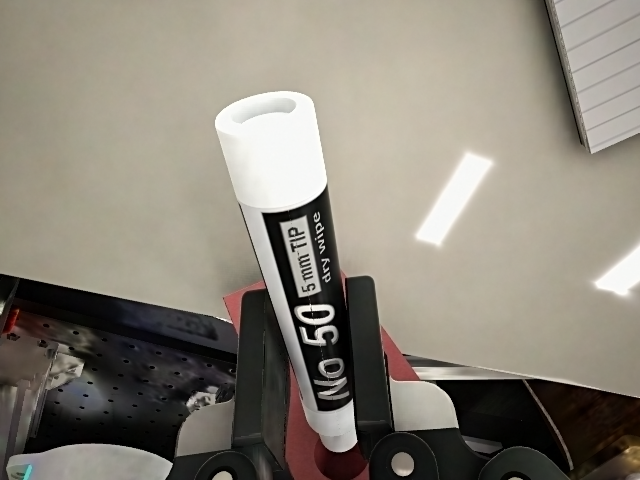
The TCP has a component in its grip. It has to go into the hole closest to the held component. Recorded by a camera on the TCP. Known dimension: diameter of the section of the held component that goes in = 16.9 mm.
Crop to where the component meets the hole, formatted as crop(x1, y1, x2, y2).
crop(200, 250, 430, 480)
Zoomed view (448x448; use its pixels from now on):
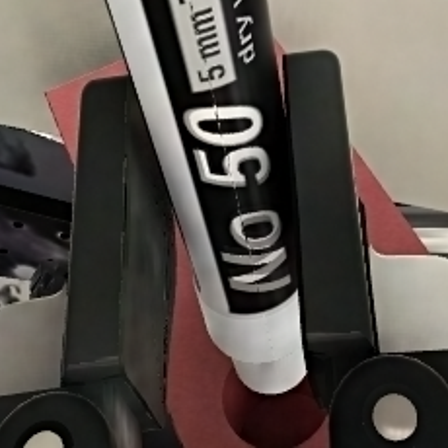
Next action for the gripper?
Swing the component's tail end 3.8 deg to the near side, pivoting on its leading end. Move the component 1 mm left and 1 mm to the near side. Then push it straight in.
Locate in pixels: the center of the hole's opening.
(276, 393)
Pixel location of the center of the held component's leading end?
(272, 357)
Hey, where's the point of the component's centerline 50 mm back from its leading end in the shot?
(220, 137)
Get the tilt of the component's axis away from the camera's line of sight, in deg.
32.1 deg
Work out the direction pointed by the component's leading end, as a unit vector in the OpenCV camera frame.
[0.15, 0.79, 0.59]
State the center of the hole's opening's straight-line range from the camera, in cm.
16.9 cm
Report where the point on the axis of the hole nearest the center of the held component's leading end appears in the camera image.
(268, 362)
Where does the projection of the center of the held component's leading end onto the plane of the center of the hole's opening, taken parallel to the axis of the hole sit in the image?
(280, 389)
